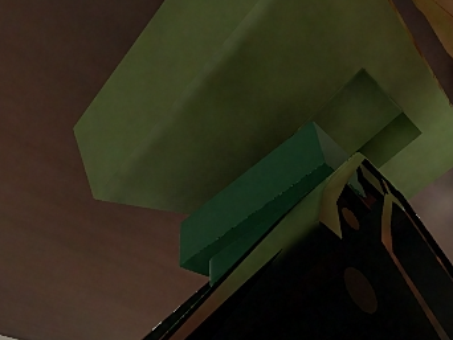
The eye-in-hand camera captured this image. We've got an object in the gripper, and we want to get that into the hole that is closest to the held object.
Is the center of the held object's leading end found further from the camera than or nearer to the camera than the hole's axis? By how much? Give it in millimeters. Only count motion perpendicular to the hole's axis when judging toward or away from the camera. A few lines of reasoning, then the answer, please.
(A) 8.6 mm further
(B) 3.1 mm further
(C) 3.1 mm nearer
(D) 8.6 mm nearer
Leading end at (300, 215), hole at (337, 158)
Gap along the axis ≈ 11.7 mm
Pushed straight in, it lands at (276, 169)
Its miss has a component of 21.3 px nearer to the camera
Scale that way ≈ 2.47 px/mm
Offset = 21.3 / 2.47 = 8.6 mm
=> D
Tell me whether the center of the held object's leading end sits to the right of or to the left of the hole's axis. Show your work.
Leading end at (300, 215), hole at (337, 158)
Gap along the axis ≈ 11.7 mm
Pushed straight in, it lands at (276, 169)
Its miss has a component of 58.4 px to the left
Scale that way ≈ 4.6 px/mm
Offset = 58.4 / 4.6 = 12.7 mm
=> Left
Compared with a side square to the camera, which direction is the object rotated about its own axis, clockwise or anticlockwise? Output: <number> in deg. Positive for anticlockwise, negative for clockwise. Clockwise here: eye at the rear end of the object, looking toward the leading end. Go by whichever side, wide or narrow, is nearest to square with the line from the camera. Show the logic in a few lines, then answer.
Across its leading end, its midline runs from (244, 252) to (365, 171)
Square to the camera, that would run from (220, 231) to (377, 199)
So it's rolled about 33° anticlockwise
=> 33
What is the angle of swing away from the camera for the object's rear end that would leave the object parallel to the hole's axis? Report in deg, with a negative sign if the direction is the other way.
15
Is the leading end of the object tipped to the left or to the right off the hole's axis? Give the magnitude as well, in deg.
11 degrees right
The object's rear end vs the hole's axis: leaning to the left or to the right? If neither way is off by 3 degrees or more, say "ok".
Left
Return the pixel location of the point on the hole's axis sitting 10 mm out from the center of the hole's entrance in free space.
(358, 193)
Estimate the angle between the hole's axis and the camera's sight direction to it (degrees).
60
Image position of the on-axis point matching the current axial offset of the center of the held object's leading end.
(362, 199)
